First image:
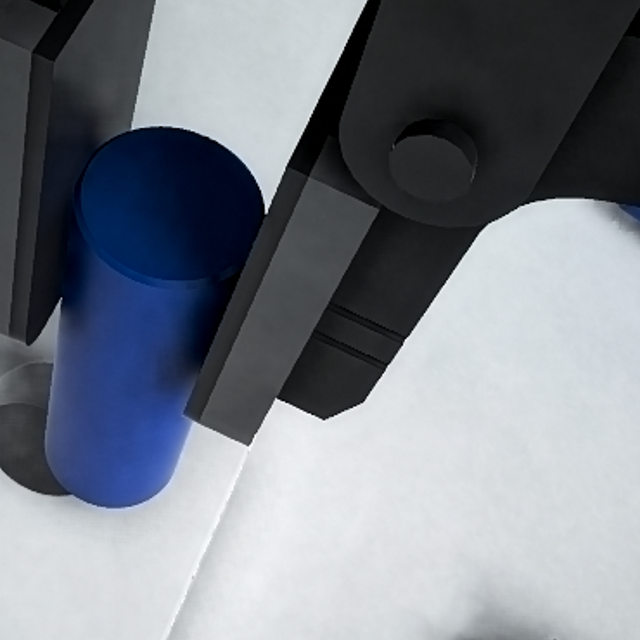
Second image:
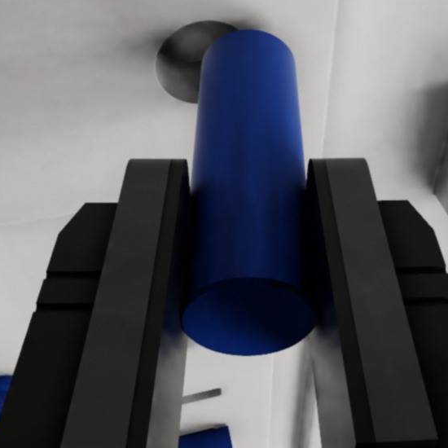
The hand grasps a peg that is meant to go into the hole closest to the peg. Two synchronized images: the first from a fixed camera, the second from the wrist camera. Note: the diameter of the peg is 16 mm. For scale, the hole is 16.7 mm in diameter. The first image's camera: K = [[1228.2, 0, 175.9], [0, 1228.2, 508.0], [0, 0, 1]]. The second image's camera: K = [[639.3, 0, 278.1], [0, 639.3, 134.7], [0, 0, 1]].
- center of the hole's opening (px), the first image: (52, 427)
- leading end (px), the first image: (112, 447)
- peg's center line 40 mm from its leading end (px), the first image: (156, 262)
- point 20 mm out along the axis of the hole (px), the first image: (104, 362)
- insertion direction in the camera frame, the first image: [-0.36, 0.29, 0.89]
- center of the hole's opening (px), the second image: (205, 64)
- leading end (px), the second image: (248, 67)
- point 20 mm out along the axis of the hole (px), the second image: (228, 138)
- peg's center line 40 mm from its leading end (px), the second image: (248, 258)
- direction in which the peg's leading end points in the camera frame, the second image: [-0.03, -0.67, 0.74]
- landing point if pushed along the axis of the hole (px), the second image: (244, 58)
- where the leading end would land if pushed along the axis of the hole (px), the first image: (104, 455)
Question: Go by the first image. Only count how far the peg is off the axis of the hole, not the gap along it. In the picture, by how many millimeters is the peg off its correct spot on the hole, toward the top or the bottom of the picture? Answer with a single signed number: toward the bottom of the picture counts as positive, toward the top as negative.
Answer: +2.6 mm
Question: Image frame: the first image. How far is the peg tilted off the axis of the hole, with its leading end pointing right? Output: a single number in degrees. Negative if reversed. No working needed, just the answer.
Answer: +13
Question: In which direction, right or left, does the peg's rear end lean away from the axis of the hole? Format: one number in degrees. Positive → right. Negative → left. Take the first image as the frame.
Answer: -13
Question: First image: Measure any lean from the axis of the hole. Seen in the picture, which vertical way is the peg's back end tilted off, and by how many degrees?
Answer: Up, 4°
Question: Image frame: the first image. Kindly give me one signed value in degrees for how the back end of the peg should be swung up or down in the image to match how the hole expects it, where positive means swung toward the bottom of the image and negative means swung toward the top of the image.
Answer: +4°
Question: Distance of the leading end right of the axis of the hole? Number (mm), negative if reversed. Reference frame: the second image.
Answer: +6.8
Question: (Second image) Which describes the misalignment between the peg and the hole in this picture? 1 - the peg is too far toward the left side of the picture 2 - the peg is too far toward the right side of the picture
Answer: 2
